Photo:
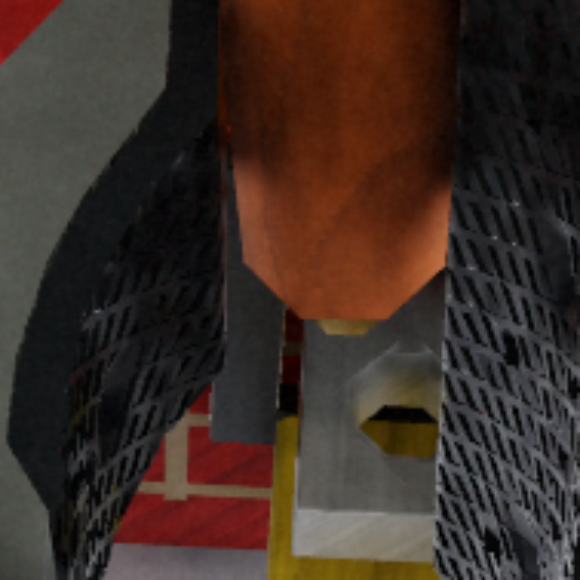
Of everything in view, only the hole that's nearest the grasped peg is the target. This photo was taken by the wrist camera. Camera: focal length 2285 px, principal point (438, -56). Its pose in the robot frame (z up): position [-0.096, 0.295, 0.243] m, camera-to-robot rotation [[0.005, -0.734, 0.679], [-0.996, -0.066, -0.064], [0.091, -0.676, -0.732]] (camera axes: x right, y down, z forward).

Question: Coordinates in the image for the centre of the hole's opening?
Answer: (409, 405)
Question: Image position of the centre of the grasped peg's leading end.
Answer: (347, 314)
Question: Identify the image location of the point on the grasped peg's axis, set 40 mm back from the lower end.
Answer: (343, 54)
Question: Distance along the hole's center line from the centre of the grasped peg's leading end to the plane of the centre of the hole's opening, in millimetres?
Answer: 9 mm
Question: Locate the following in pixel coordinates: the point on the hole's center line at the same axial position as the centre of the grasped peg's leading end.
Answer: (419, 339)
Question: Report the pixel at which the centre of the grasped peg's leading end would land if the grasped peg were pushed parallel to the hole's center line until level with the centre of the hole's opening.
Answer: (339, 382)
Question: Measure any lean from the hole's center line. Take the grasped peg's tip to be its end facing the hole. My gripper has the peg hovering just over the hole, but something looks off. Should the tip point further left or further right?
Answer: Further left.
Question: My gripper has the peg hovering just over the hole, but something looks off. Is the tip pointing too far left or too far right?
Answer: Too far right.
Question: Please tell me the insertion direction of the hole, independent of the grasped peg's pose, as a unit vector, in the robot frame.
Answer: [0.00, 0.00, -1.00]
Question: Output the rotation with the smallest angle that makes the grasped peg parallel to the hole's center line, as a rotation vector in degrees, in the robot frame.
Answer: [3, 12, 0]
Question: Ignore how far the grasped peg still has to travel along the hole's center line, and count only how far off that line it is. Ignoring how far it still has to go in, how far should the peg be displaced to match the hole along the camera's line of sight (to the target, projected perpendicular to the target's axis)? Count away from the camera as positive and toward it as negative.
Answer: -1 mm
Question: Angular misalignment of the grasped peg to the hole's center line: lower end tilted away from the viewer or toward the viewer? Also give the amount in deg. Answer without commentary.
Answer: away, 13°
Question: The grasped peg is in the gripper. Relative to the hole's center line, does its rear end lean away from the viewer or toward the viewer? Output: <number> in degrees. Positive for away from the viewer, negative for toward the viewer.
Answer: -13
